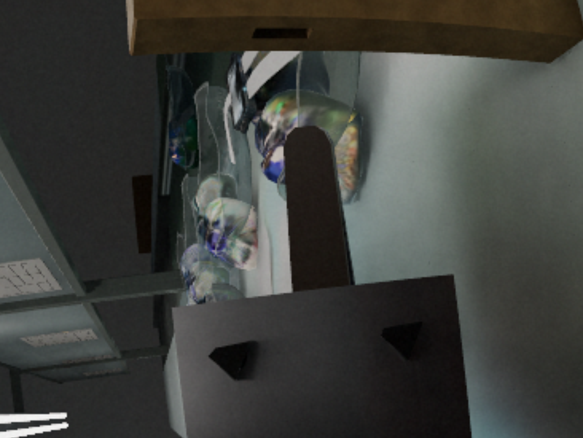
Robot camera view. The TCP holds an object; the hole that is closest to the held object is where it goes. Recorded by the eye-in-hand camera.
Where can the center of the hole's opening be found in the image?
(282, 33)

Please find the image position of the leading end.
(306, 126)

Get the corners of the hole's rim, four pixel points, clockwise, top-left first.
(255, 28), (314, 28), (307, 38), (250, 38)

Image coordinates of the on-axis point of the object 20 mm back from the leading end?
(317, 224)

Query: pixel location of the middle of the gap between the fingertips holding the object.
(339, 397)

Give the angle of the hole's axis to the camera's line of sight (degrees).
63

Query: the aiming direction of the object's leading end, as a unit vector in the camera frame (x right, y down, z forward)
[-0.11, -0.95, -0.29]

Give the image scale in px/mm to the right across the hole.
5.1

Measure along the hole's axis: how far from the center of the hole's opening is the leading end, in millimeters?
18 mm

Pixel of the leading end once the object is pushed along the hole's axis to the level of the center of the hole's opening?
(295, 49)

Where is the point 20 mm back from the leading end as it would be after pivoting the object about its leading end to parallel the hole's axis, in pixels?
(319, 221)

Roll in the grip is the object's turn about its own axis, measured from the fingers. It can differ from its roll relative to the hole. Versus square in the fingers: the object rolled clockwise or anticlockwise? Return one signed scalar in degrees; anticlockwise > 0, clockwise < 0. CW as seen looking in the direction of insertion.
12

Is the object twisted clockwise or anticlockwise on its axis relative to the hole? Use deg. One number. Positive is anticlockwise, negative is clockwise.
31

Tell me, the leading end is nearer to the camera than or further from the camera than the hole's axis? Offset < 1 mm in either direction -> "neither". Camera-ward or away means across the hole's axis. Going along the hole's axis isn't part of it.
Further

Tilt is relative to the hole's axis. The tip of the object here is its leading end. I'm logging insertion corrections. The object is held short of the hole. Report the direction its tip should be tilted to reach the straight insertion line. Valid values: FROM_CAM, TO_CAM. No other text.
FROM_CAM

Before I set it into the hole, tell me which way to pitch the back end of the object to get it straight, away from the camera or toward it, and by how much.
Toward the camera by 17°

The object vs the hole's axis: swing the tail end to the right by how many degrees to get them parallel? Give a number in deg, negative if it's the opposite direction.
1

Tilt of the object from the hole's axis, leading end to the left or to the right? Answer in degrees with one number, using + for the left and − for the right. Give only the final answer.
-1
